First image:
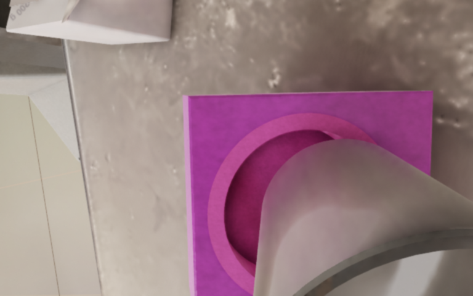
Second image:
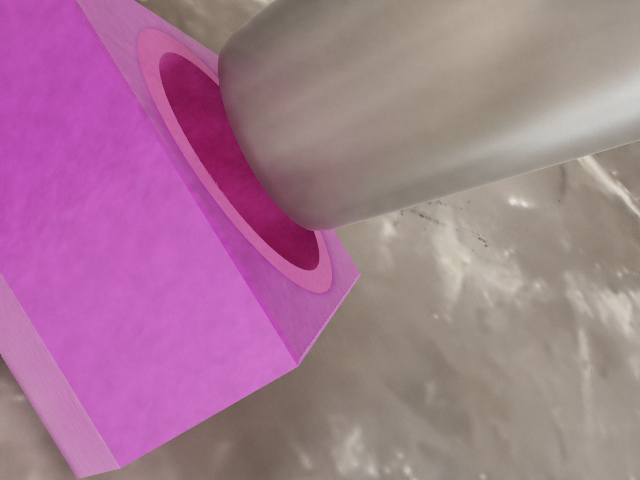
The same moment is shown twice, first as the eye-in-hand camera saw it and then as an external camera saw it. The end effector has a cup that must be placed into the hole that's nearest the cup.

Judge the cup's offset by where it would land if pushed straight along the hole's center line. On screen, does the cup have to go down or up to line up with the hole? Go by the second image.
Down

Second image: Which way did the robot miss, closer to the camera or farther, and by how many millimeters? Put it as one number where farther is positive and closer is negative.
+10.2 mm

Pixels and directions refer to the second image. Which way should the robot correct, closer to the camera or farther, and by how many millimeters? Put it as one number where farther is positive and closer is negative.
-10.2 mm

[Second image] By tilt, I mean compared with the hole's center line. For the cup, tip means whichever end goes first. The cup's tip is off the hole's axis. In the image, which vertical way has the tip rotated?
Up

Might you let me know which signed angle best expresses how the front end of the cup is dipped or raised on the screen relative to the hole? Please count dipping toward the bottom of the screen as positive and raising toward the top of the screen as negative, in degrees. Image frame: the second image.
-7.5°

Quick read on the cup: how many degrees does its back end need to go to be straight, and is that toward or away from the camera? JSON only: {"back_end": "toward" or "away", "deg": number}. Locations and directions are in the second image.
{"back_end": "away", "deg": 11.4}
